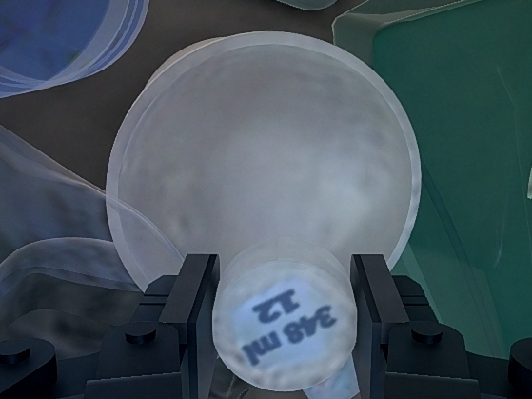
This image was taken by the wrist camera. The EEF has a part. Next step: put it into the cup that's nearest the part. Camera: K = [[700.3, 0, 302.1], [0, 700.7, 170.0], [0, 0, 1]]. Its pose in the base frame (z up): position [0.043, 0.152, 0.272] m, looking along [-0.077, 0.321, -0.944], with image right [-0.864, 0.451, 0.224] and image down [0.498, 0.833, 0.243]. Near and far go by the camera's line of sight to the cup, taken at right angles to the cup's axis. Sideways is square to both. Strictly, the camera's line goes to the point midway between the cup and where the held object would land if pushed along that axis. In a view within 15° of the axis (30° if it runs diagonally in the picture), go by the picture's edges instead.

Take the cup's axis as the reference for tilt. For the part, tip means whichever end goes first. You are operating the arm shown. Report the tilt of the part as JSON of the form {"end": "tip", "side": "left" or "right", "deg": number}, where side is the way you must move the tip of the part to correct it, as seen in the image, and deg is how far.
{"end": "tip", "side": "left", "deg": 11}
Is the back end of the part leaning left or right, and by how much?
Left, 11°
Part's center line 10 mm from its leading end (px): (285, 321)
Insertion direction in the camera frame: [-0.22, -0.24, 0.94]
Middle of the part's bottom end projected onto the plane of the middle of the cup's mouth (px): (273, 276)
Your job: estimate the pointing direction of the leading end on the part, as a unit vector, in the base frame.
[-0.18, 0.07, -0.98]
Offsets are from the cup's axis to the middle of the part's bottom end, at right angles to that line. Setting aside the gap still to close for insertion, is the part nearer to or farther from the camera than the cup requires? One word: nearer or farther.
farther
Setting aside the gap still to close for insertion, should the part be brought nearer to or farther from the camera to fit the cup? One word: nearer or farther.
nearer
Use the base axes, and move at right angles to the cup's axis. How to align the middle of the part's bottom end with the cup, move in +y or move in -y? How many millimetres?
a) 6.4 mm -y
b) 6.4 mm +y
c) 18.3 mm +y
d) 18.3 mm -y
d
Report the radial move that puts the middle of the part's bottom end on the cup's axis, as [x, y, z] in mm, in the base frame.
[-9.3, -18.3, 0.0]
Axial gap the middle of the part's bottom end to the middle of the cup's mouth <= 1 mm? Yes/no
No
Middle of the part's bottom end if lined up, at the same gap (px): (283, 212)
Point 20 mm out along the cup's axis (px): (289, 221)
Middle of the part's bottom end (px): (284, 299)
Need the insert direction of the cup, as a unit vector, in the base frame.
[0.00, 0.00, -1.00]
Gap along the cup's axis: 13.5 mm
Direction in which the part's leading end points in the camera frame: [-0.03, -0.27, 0.96]
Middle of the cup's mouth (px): (271, 195)
